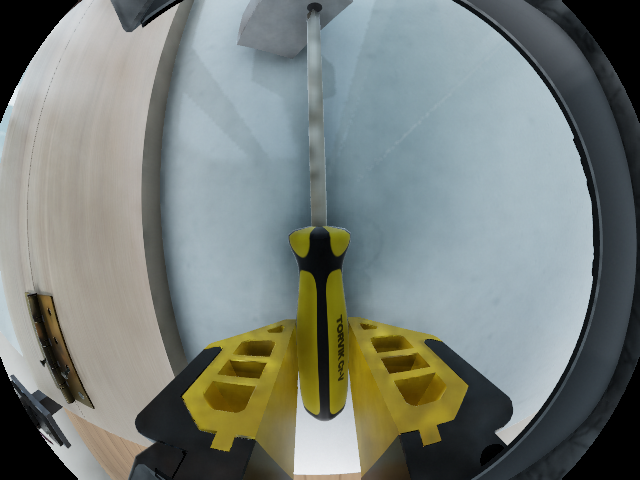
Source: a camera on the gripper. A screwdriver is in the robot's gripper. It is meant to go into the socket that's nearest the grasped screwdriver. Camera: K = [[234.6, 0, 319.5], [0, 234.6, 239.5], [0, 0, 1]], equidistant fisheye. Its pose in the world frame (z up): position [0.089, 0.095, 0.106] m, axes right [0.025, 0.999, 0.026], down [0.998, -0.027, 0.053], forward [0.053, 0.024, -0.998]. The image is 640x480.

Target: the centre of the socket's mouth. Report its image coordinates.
[314, 7]

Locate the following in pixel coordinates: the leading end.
[313, 10]

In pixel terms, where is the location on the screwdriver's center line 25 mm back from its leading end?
[314, 52]

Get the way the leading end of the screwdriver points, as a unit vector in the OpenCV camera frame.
[-0.03, -0.99, -0.16]

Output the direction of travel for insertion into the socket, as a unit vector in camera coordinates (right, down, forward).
[-0.03, -1.00, -0.05]

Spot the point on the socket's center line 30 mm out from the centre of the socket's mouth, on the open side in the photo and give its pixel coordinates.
[315, 52]

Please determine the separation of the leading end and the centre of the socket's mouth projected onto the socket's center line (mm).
2.0

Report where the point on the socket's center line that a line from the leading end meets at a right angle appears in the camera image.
[314, 10]

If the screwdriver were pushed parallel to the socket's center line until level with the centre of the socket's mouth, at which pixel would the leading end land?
[313, 7]

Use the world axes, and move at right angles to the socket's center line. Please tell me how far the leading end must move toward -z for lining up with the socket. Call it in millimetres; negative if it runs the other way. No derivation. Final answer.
-0.2

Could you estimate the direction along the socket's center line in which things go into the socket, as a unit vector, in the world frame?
[-1.00, 0.00, 0.00]

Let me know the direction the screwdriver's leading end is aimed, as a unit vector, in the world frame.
[-0.99, 0.00, 0.11]

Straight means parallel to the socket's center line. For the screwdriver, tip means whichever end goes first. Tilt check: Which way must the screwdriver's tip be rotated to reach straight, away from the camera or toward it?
The tip must be rotated 6° away from the camera.

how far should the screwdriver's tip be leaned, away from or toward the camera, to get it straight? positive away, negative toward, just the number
+6°

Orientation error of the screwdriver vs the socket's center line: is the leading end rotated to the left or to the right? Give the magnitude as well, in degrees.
0 degrees
